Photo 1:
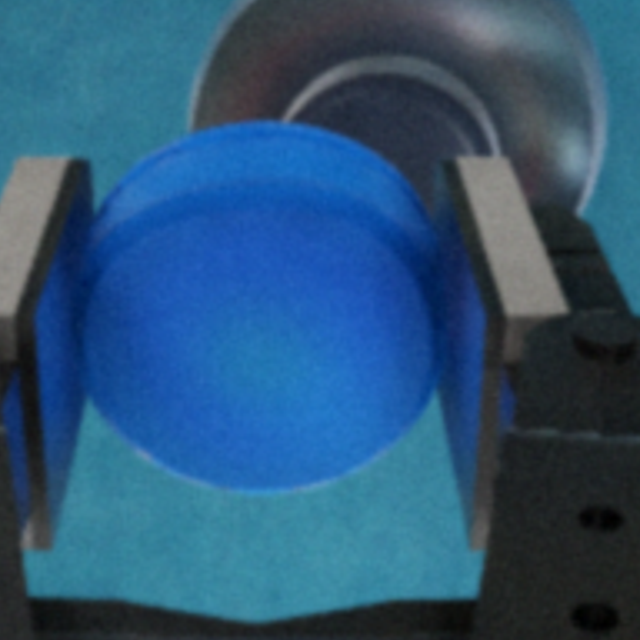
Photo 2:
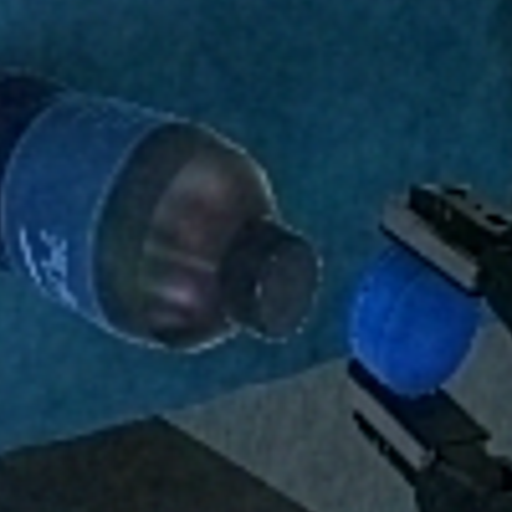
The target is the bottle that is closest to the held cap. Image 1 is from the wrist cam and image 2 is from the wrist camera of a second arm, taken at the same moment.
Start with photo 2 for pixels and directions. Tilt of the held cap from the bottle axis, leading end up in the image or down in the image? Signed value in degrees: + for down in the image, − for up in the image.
-11
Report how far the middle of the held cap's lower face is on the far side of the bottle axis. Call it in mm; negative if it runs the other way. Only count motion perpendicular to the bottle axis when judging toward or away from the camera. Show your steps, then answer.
Leading end at (402, 302), bottle at (290, 289)
Gap along the axis ≈ 38.9 mm
Pushed straight on, it lands at (291, 252)
Its miss has a component of 11.4 px closer to the camera
Scale that way ≈ 2.28 px/mm
Offset = 11.4 / 2.28 = 5.0 mm
=> -5.0
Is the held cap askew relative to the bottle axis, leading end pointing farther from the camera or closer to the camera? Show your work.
If it were straight, the held cap would be seen about 57° from end-on
It's seen about 48° from end-on
Its back end leans 57 - 48 = 9° closer to the camera, so its leading end points farther from the camera
=> Farther
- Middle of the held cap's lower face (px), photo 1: (261, 276)
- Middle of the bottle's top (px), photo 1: (381, 188)
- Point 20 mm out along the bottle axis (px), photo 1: (373, 222)
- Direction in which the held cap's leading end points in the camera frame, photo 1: [-0.01, -0.31, 0.95]
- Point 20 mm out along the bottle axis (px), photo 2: (345, 315)
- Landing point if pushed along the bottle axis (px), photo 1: (300, 198)
